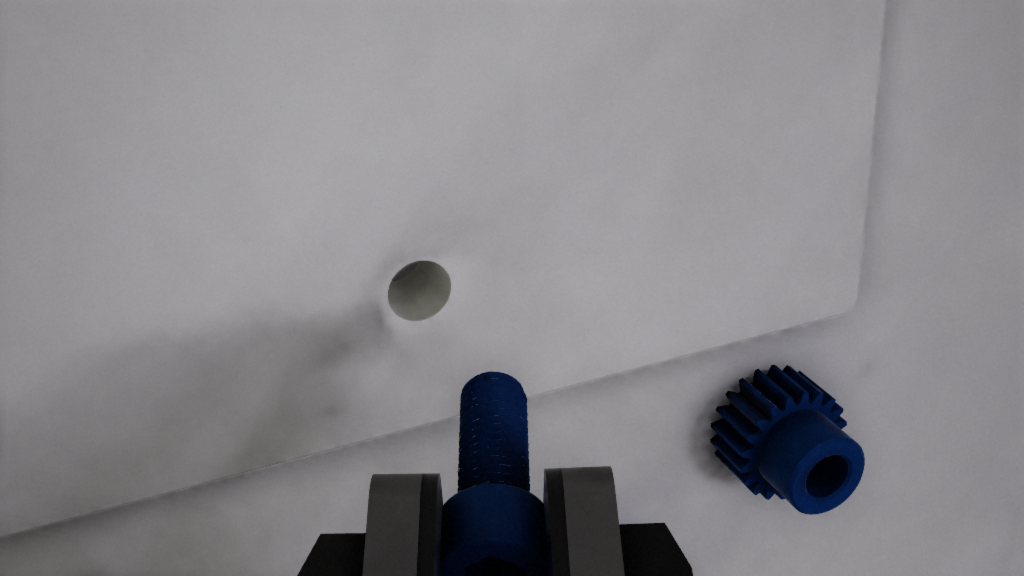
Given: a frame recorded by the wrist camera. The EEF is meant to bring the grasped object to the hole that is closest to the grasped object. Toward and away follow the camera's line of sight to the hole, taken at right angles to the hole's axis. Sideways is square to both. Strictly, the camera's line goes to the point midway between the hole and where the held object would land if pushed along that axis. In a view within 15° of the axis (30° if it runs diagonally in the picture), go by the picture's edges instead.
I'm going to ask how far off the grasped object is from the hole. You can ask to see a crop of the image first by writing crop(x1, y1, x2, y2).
crop(150, 50, 660, 560)
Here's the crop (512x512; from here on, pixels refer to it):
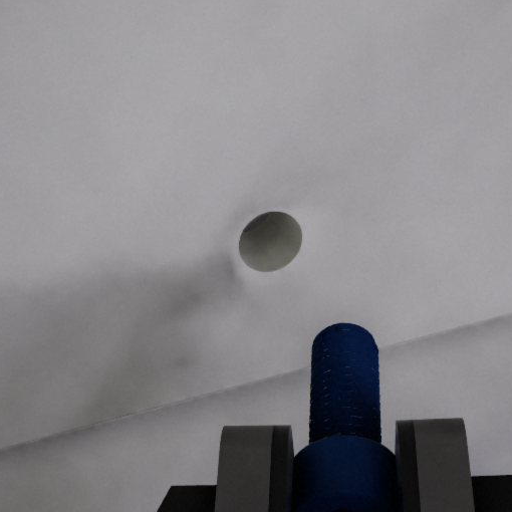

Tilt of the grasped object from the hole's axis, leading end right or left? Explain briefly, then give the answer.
Leading end at (345, 348)
20 mm back along its center line: (345, 474)
If it were straight, that would be at (414, 440)
The difference has a component of 76.3 px left
At about 9.49 px/mm, that's 76.3 / 9.49 = 8.0 mm
Its rear end leans asin(8.0 / 20) = 24° that way, so its leading end points right
So: right

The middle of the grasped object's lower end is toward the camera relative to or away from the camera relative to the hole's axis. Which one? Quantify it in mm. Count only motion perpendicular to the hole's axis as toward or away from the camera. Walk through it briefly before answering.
Leading end at (345, 348), hole at (271, 242)
Gap along the axis ≈ 27.2 mm
Pushed straight in, it lands at (273, 252)
Its miss has a component of 9.5 px away from the camera
Scale that way ≈ 6.19 px/mm
Offset = 9.5 / 6.19 = 1.5 mm
So: 1.5 mm away

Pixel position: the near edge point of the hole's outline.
(253, 219)

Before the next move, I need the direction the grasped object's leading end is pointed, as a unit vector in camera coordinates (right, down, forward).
[-0.01, -0.60, 0.80]

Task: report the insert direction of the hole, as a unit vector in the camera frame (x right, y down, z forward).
[-0.38, -0.41, 0.83]

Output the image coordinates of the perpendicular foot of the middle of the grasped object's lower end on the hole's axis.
(342, 336)
